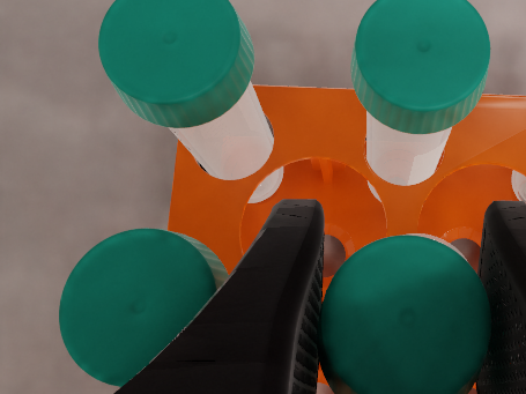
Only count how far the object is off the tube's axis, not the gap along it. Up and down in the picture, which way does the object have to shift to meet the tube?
Up
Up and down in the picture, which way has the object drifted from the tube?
Down
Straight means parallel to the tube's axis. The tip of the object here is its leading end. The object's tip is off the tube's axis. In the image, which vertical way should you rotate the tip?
Up
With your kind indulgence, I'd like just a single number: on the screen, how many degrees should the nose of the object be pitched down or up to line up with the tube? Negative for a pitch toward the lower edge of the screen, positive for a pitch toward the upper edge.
+10°
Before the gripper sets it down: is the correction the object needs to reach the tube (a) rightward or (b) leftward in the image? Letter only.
a
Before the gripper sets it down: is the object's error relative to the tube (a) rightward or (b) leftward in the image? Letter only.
b
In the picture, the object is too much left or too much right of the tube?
Too much left
